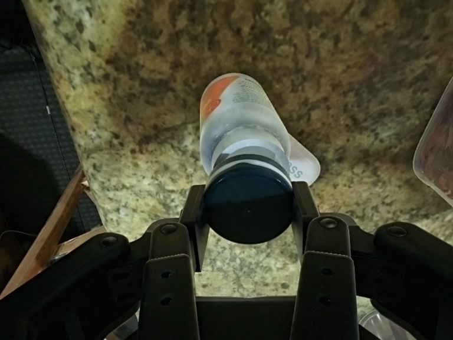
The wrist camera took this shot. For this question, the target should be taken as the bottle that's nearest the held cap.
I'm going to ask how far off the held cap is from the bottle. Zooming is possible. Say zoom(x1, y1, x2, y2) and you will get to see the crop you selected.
zoom(190, 120, 340, 270)
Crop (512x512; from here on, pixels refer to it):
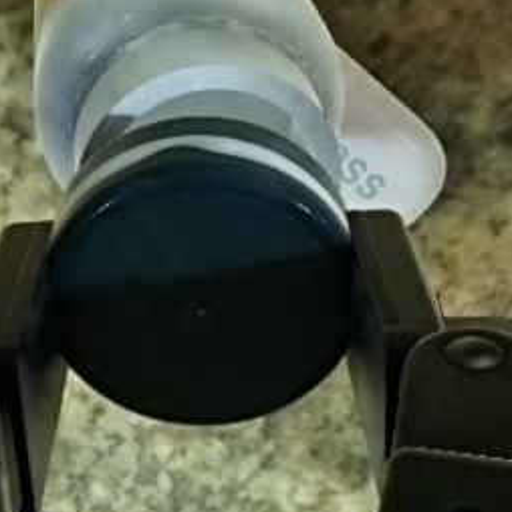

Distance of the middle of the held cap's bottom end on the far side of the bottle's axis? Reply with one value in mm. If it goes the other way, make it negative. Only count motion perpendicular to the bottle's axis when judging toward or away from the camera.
2.3

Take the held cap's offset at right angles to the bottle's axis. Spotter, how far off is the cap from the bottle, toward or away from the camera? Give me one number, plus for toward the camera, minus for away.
-2.3 mm

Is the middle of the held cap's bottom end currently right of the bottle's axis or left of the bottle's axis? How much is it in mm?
3.1 mm left

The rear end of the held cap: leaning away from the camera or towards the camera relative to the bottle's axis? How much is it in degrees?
2° towards

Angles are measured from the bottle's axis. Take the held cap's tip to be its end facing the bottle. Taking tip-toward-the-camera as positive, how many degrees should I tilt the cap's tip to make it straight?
2 degrees

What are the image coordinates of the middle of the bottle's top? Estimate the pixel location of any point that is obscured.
[210, 187]

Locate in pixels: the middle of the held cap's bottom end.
[200, 247]

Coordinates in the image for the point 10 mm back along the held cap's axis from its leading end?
[200, 290]

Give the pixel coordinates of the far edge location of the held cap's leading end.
[226, 361]

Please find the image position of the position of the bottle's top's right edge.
[342, 158]

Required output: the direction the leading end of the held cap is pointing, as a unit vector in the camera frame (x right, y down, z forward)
[0.06, -0.50, 0.87]

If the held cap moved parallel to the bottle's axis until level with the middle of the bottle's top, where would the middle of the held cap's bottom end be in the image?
[192, 205]

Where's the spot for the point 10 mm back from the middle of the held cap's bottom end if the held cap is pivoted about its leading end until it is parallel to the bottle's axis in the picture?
[209, 290]
